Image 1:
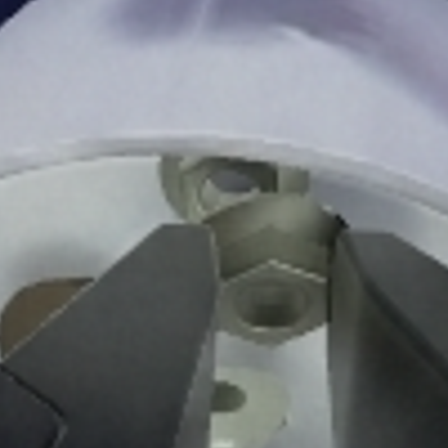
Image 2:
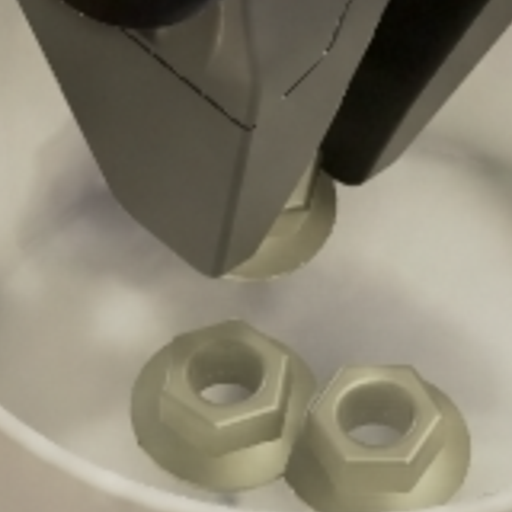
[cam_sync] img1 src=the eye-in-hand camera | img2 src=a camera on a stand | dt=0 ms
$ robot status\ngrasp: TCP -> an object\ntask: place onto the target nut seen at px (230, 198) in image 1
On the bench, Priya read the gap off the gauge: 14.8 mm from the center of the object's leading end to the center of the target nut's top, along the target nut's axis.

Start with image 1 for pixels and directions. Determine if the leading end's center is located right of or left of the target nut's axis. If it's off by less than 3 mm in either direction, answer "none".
right
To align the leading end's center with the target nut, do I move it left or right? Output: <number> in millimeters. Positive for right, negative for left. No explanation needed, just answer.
-3.9
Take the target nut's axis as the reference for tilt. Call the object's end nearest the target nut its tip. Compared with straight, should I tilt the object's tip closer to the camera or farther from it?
Farther from the camera.
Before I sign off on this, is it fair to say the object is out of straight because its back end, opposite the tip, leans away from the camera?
Yes
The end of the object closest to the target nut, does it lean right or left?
It leans left.
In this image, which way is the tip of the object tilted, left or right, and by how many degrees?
Left, 7 degrees
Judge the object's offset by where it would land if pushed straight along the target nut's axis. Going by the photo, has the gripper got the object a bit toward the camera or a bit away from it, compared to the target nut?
A bit toward the camera, 3.6 mm.
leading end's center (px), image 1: (268, 256)
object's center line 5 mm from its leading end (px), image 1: (271, 302)
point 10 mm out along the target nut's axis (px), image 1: (220, 256)
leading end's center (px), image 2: (239, 196)
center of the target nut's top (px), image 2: (227, 371)
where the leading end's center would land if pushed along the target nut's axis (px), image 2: (236, 311)
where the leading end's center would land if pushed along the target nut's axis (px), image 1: (278, 169)
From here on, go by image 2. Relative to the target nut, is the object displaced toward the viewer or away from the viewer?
Away from the viewer
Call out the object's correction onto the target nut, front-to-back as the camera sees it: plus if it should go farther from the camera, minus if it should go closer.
-5.3 mm
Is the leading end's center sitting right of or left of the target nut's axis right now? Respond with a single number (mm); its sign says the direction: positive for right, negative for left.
0.6
